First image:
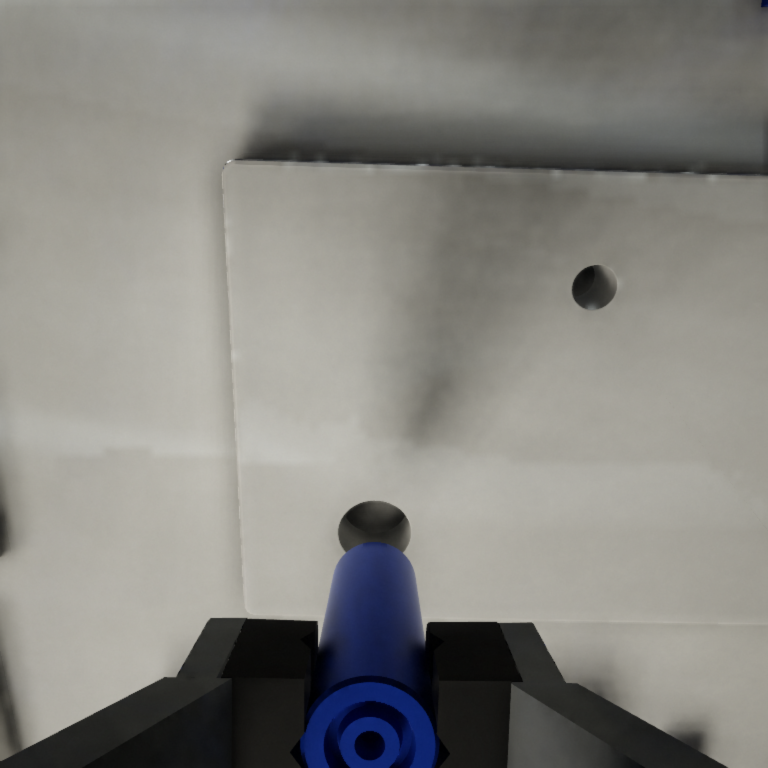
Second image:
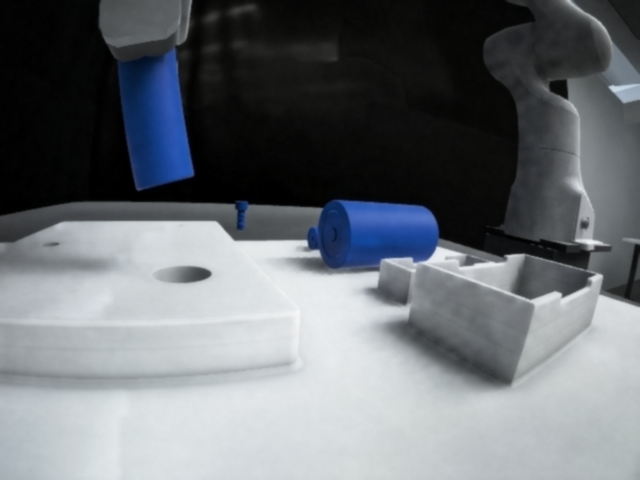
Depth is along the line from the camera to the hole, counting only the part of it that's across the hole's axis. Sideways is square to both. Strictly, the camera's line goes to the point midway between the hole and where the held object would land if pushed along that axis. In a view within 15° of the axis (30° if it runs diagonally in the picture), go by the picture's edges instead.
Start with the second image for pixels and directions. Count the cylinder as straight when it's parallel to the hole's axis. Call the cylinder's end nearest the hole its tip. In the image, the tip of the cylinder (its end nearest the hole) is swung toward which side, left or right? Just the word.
right

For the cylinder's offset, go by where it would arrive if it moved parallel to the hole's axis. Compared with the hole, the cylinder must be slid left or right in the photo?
Right
